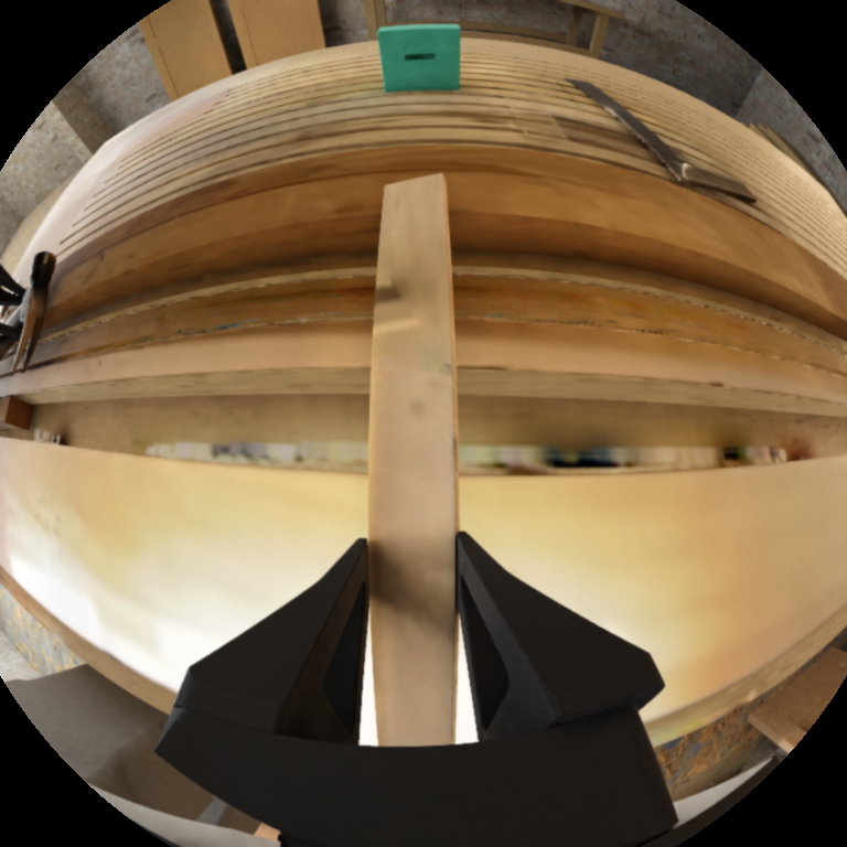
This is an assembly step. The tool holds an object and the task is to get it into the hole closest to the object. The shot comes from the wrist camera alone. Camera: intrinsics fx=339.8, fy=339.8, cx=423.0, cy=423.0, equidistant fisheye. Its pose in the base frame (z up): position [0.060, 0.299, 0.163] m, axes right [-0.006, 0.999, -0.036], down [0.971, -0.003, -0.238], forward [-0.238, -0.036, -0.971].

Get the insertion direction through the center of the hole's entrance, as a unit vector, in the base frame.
[-1.00, 0.00, 0.00]
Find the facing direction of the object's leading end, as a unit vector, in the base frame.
[-1.00, -0.01, 0.05]
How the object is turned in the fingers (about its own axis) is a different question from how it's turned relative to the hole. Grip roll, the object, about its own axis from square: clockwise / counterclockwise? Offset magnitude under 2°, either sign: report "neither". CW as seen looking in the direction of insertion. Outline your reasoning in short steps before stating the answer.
Across its leading end, its midline runs from [386, 189] to [444, 175]
Square in the fingers, that would run from [384, 182] to [445, 183]
So it's rolled about 19° counterclockwise
Answer: counterclockwise
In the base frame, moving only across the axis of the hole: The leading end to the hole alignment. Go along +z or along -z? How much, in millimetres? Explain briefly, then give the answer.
Move right ≈ -1.0 mm, along [0.00, 1.00, -0.04]
Move toward the bottom of the picture ≈ -0.4 mm, along [0.00, -0.04, -1.00]
z: -1.0 × -0.04 + -0.4 × -1.0 = 0.4 mm
Answer: 0.4 mm +z
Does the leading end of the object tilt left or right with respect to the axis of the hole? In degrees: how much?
1° left
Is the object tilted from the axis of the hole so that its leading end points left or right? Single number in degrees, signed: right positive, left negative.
-1
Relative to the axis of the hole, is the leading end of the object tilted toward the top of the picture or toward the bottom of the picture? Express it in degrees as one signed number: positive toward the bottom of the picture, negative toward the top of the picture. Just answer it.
-3
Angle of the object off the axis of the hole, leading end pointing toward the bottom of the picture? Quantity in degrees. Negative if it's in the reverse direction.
-3
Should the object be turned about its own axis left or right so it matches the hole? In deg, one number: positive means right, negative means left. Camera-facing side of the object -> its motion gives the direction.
+14
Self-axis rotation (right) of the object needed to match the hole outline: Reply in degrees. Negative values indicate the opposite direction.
+14
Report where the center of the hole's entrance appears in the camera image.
[419, 56]
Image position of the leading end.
[414, 182]
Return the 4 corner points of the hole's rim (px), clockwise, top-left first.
[404, 54], [435, 53], [435, 59], [404, 60]
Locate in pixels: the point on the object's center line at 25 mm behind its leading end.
[414, 214]
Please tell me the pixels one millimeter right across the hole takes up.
1.0
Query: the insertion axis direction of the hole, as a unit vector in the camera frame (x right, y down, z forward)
[0.01, -0.97, 0.24]
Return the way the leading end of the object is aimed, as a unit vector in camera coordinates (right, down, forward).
[-0.01, -0.98, 0.19]
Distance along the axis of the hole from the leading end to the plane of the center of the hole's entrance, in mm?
Can't tell exactly from nearly end-on: about 250 to 293 mm. A side view would help.
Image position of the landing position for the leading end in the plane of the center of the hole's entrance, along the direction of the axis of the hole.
[420, 57]
